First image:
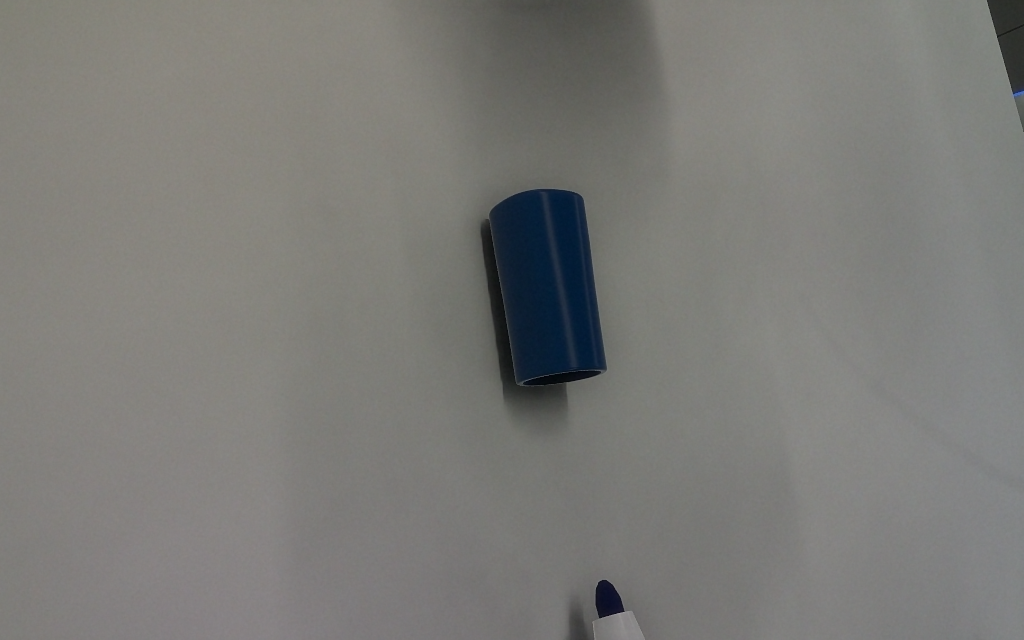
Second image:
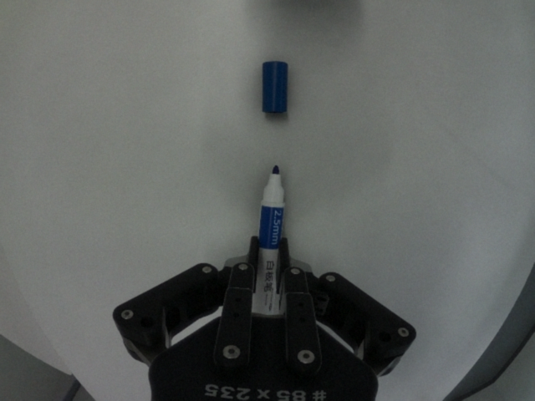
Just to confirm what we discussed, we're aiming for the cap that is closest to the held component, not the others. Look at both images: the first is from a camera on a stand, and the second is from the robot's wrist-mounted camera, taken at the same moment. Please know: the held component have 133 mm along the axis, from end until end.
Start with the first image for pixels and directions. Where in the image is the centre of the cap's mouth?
(561, 378)
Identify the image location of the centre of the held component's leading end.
(602, 579)
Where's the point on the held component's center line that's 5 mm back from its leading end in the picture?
(610, 610)
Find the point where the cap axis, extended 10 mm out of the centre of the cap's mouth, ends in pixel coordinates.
(570, 435)
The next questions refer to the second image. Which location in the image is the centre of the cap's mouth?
(274, 112)
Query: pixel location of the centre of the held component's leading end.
(276, 165)
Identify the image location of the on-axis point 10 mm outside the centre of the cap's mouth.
(274, 127)
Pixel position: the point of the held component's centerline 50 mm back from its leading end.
(269, 239)
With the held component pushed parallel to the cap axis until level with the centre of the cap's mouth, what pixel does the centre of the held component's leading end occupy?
(277, 112)
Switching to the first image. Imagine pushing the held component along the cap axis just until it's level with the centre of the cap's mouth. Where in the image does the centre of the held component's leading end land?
(571, 377)
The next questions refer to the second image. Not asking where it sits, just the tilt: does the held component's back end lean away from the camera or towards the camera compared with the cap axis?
towards
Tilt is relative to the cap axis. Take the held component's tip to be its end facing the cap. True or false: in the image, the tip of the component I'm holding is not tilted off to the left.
True
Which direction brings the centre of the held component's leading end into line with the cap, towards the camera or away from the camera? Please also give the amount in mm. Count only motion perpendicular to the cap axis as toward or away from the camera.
away, 0.5 mm
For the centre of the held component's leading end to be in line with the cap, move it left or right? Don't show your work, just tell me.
left
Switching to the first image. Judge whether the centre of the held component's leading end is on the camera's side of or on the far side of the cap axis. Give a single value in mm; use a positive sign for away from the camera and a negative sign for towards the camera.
+0.9
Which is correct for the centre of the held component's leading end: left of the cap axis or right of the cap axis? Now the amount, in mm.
right, 1.6 mm
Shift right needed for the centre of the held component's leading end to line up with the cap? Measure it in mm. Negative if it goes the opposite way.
-1.6
